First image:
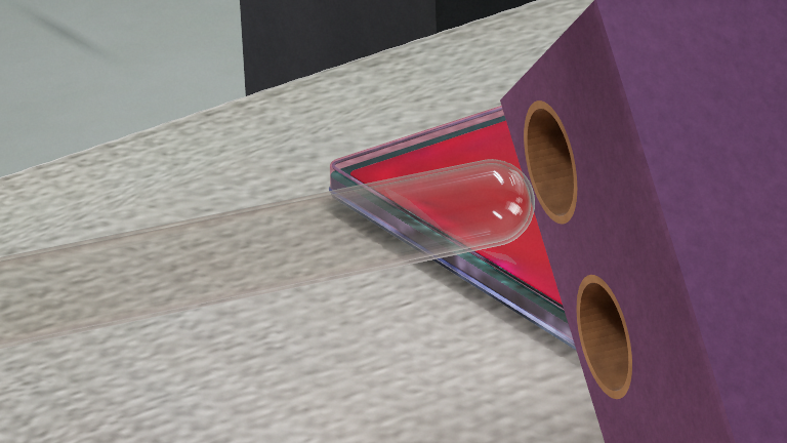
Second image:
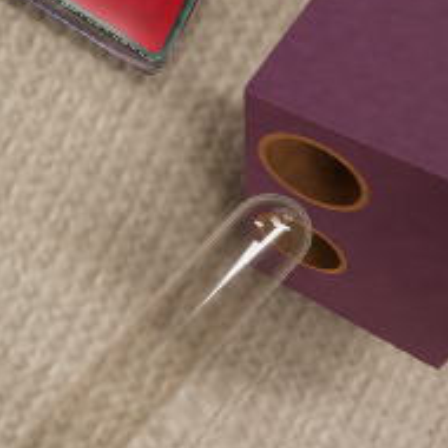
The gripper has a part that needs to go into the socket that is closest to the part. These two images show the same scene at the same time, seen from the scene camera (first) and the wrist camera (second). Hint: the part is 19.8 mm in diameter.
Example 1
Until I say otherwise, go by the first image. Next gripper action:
Swing the part's back end 7 degrees toward the camera, pivoting on its leading end. Shift the part 6.3 mm up in the image. Then push it straight in.
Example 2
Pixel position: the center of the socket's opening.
(550, 162)
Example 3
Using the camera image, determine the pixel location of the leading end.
(532, 194)
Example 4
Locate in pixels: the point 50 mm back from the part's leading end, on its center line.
(321, 237)
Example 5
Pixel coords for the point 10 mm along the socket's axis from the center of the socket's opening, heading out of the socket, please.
(510, 171)
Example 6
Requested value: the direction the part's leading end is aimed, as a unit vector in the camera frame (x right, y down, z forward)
[0.96, -0.20, 0.21]
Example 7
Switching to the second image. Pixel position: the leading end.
(294, 206)
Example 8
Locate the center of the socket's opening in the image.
(311, 173)
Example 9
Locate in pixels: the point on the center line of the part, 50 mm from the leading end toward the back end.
(158, 351)
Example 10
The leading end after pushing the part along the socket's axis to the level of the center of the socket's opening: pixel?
(309, 186)
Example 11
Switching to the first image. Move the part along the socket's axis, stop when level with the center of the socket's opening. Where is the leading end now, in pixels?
(558, 188)
